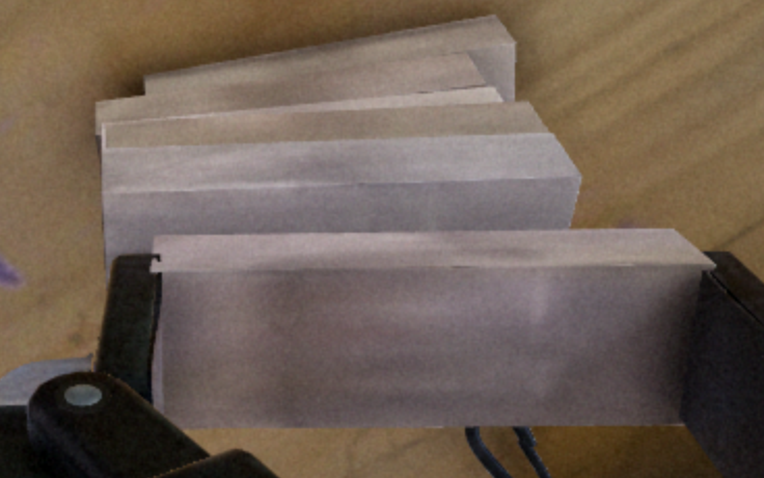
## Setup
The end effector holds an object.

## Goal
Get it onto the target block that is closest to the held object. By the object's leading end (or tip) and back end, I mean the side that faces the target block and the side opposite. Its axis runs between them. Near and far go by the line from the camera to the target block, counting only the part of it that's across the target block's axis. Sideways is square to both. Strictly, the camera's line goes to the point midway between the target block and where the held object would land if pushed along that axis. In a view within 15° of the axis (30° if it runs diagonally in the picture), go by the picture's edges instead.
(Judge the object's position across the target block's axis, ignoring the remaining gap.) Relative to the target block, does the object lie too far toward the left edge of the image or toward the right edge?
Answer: It lies too far toward the right edge.
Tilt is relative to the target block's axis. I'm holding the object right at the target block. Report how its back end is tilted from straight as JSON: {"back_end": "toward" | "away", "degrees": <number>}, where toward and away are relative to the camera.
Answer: {"back_end": "toward", "degrees": 14}
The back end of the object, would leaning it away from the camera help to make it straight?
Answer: Yes
